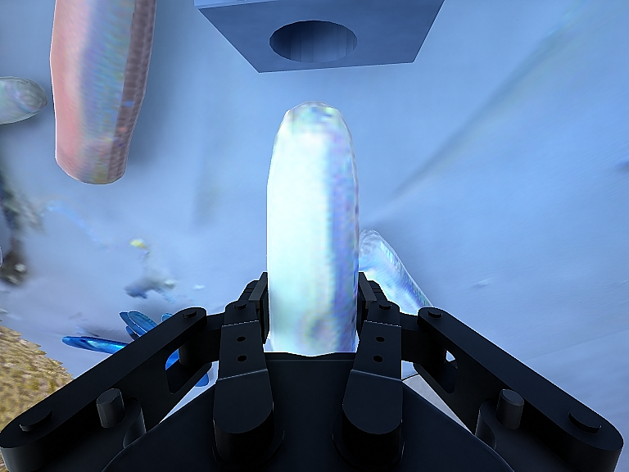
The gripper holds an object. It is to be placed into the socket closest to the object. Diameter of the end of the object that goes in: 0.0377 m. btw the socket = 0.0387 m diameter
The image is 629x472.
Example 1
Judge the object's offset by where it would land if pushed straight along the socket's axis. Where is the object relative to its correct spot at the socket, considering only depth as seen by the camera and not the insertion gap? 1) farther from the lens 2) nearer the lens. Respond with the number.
2

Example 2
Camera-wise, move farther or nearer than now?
Farther

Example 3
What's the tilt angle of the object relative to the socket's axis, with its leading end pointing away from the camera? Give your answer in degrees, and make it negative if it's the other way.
1

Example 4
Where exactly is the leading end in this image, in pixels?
(313, 104)

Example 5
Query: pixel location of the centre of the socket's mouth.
(313, 44)

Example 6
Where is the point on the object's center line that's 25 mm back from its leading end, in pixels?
(314, 162)

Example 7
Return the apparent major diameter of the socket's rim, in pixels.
88

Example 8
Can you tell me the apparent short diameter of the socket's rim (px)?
42

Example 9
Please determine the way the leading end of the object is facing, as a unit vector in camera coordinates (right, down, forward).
[0.00, -0.98, -0.21]

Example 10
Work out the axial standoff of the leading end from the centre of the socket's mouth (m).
0.0260

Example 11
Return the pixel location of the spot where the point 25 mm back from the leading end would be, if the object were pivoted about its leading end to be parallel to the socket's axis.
(314, 162)

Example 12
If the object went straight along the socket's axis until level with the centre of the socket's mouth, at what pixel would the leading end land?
(313, 37)

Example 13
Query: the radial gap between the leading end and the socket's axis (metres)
0.0064
